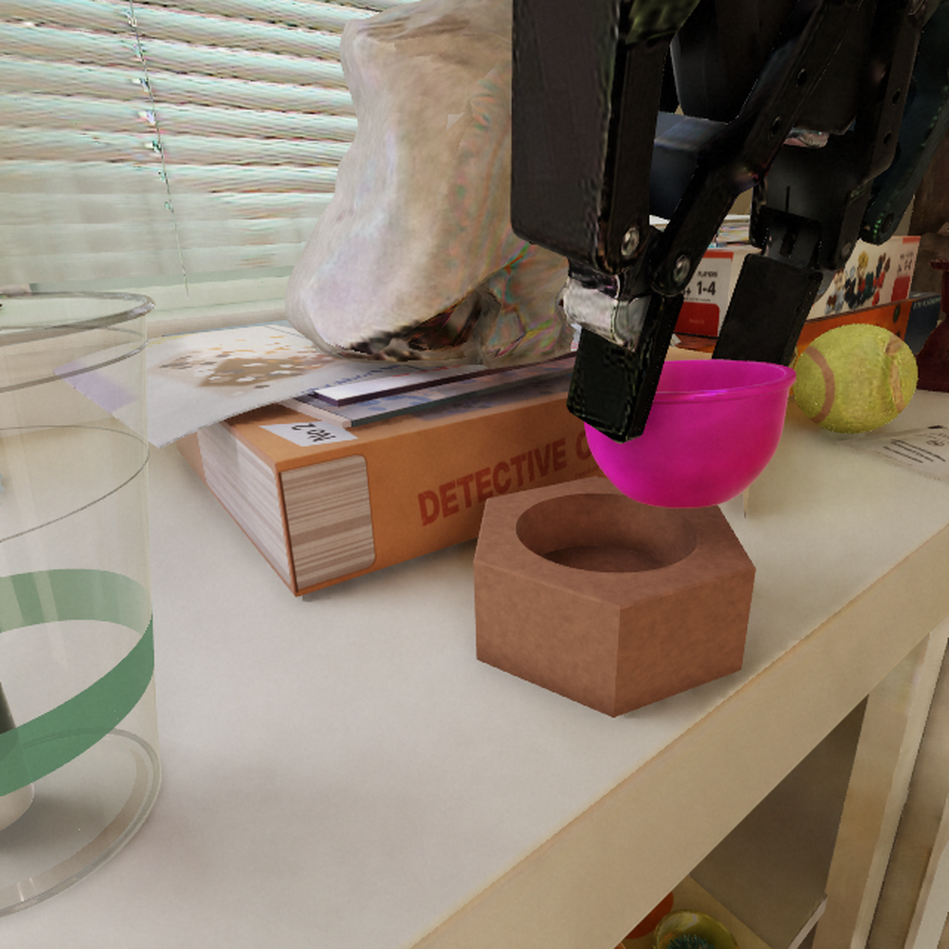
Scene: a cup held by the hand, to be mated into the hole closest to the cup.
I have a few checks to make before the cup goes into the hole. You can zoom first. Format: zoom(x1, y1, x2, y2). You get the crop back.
zoom(439, 260, 949, 770)
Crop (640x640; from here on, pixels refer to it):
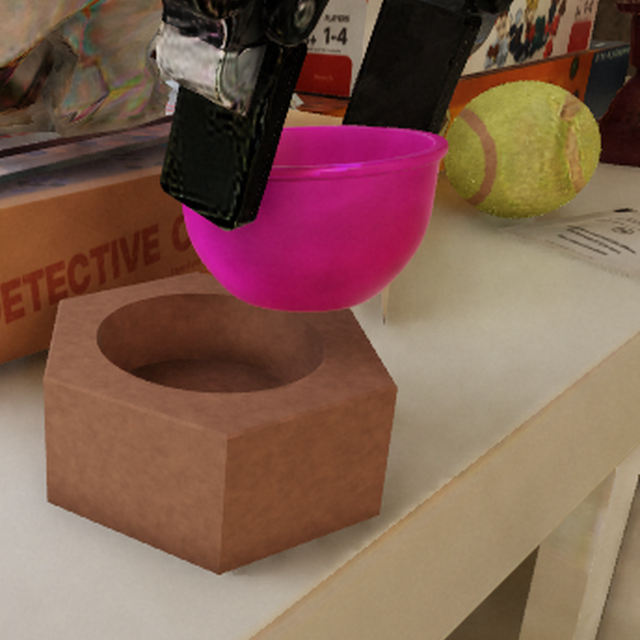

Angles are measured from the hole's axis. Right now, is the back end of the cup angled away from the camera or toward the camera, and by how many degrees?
Away from the camera, 3.8 degrees

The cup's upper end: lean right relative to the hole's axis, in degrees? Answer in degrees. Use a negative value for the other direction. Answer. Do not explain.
-4.2

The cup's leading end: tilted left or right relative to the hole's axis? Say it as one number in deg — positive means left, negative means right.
-4.2

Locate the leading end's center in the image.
x=301, y=289

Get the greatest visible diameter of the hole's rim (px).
231

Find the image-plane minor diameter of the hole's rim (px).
99

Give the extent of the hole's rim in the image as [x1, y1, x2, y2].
[96, 293, 326, 393]

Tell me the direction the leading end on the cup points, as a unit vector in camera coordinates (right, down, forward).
[0.08, 0.96, 0.28]

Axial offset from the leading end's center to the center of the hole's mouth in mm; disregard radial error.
14 mm

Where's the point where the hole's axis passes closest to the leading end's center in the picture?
x=210, y=284

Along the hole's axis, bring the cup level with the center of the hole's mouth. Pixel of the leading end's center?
x=296, y=342
